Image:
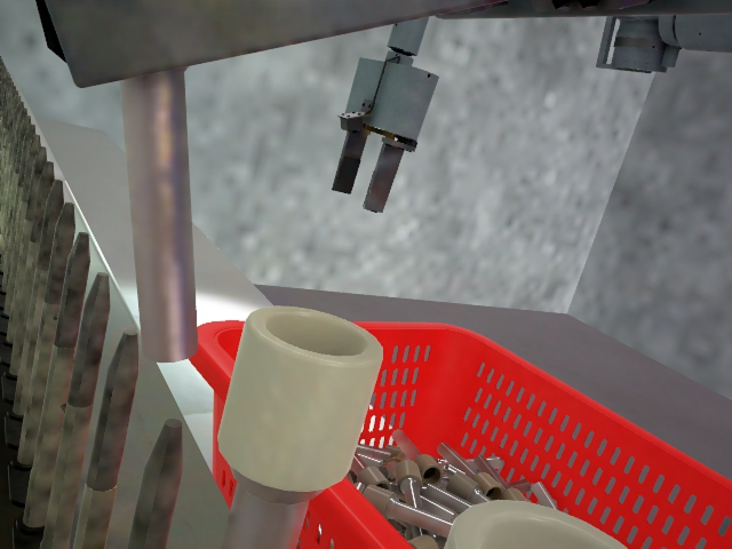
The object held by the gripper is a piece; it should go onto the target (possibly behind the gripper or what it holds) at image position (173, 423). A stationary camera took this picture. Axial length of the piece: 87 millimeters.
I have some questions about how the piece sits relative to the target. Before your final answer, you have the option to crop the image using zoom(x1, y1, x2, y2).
zoom(40, 240, 290, 490)
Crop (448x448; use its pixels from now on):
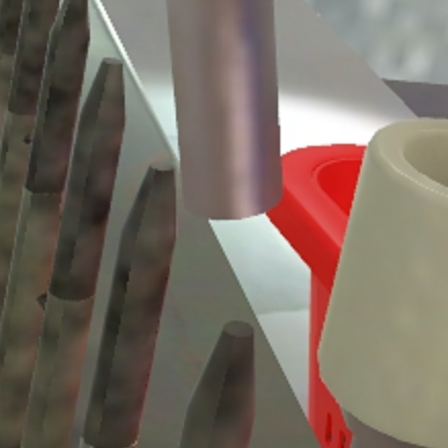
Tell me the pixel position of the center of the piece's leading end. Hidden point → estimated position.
x=233, y=197
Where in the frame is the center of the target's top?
x=238, y=328
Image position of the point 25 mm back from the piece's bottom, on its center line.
x=220, y=7
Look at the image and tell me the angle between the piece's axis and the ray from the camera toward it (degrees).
64 degrees
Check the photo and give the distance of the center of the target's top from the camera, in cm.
15.8 cm
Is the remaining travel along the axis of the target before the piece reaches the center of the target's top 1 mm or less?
No
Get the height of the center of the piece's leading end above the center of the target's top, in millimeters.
18 mm
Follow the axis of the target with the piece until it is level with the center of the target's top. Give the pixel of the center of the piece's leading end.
x=207, y=323
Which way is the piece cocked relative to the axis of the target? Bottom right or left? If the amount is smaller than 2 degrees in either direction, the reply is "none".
Right
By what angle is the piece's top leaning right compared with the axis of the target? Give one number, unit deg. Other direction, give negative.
-14
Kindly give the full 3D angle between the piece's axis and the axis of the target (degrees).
14 degrees
